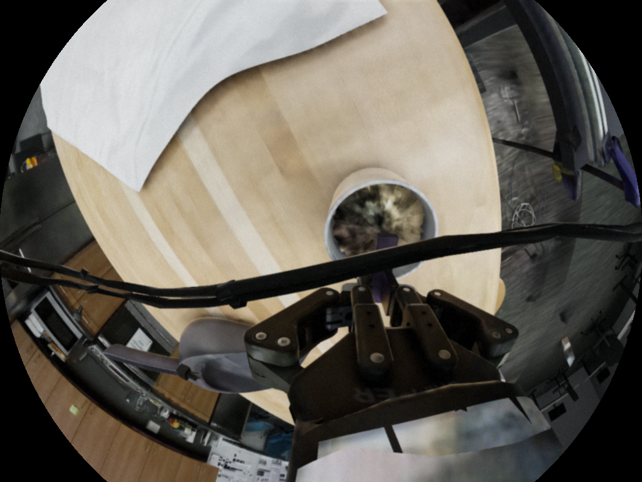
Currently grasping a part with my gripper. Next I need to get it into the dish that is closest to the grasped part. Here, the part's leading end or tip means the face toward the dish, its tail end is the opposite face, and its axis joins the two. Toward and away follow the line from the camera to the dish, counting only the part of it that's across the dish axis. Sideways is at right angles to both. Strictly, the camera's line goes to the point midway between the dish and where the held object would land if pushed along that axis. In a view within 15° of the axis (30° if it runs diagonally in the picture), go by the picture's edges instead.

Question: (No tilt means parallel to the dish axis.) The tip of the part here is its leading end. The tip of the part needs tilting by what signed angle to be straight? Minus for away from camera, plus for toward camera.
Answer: +7°
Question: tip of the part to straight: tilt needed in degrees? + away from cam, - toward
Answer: -7°
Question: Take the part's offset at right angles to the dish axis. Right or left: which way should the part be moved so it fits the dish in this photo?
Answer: right
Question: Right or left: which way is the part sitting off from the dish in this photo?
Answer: left
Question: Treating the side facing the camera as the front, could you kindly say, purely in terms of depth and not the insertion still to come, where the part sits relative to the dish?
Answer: Behind it
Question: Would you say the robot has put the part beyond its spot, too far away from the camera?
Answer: Yes
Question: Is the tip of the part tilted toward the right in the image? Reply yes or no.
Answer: no
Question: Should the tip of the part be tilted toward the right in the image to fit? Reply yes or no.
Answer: yes
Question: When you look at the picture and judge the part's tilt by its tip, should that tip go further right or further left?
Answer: The tip should go further right.
